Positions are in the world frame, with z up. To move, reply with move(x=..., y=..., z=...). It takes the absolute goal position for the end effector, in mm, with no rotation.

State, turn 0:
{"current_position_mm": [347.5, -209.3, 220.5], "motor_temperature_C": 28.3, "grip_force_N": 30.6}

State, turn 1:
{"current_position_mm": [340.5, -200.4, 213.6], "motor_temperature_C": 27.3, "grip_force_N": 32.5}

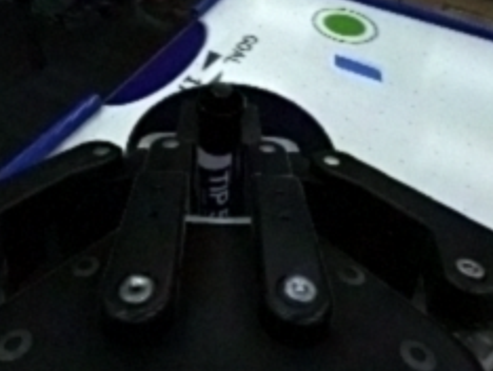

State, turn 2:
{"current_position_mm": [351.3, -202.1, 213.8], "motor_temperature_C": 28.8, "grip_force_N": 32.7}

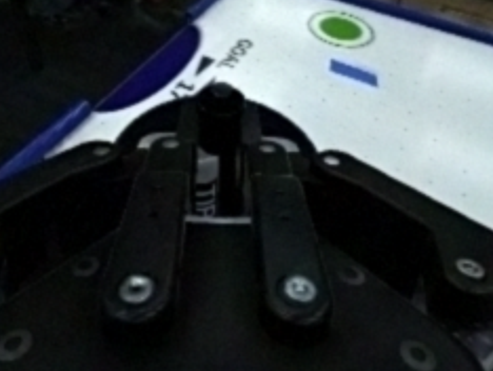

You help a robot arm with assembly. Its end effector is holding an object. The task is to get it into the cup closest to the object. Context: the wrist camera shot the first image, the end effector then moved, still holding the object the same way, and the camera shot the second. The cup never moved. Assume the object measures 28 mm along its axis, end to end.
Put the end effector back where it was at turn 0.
move(x=347.5, y=-209.3, z=220.5)
